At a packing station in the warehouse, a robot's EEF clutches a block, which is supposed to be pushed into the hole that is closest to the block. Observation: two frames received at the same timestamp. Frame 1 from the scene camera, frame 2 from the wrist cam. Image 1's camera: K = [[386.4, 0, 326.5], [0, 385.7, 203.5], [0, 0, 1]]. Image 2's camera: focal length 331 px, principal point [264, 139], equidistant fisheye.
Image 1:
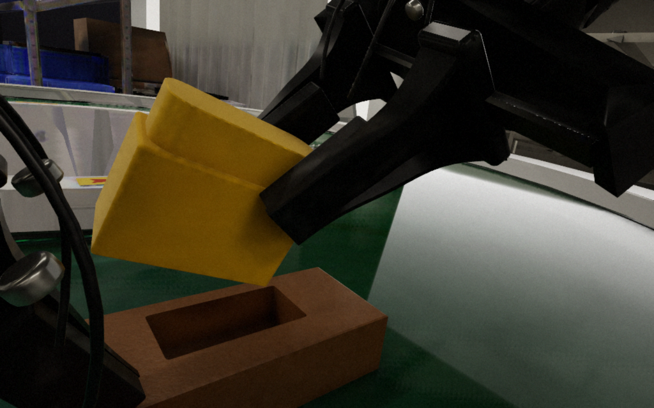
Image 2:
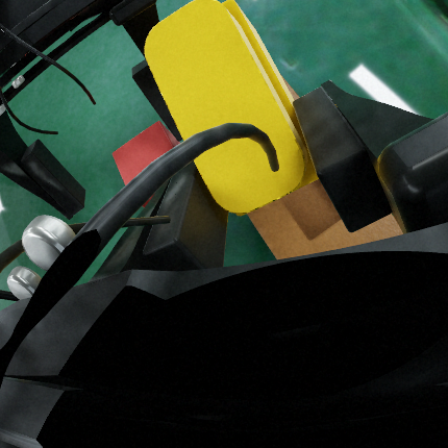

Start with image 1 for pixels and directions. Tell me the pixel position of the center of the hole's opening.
[229, 316]
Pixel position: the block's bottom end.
[185, 246]
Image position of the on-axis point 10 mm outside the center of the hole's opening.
[230, 296]
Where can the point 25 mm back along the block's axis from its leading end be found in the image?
[214, 193]
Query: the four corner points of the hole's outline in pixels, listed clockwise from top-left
[144, 316], [273, 285], [307, 316], [166, 360]
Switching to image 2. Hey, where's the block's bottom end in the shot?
[256, 109]
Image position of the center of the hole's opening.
[299, 171]
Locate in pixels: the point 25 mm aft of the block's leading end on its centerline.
[243, 107]
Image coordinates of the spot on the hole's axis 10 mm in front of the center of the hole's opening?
[298, 165]
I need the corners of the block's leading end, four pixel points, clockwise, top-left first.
[193, 64], [255, 28], [325, 160], [259, 193]
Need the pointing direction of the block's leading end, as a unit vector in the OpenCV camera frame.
[0.16, -0.05, 0.99]
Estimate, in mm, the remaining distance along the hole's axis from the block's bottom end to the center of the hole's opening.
39.8 mm
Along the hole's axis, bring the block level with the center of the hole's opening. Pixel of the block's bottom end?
[267, 143]
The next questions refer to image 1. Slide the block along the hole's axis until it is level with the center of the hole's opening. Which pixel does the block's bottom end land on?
[183, 336]
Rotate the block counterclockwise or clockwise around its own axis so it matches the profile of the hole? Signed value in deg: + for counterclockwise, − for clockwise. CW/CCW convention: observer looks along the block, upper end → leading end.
9
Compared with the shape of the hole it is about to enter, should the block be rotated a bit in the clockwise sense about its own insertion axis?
No
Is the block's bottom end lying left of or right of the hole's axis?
Left
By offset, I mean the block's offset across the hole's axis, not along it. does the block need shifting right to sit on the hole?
yes
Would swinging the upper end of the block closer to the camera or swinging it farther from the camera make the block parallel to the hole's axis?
Farther
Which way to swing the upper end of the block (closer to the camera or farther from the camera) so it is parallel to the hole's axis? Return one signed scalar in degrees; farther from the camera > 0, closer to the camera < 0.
8
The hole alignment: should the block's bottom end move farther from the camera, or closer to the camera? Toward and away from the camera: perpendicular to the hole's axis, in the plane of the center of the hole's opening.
Farther
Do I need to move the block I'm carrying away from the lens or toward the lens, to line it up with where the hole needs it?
I need to move it away from the lens.
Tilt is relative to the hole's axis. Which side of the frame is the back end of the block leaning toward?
Right
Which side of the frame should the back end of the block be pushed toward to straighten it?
Left
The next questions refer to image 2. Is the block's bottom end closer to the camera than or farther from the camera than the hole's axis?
Farther
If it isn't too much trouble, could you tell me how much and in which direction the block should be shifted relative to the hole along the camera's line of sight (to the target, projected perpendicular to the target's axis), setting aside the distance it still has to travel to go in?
18.5 mm toward the camera
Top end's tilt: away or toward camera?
toward
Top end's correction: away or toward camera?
away
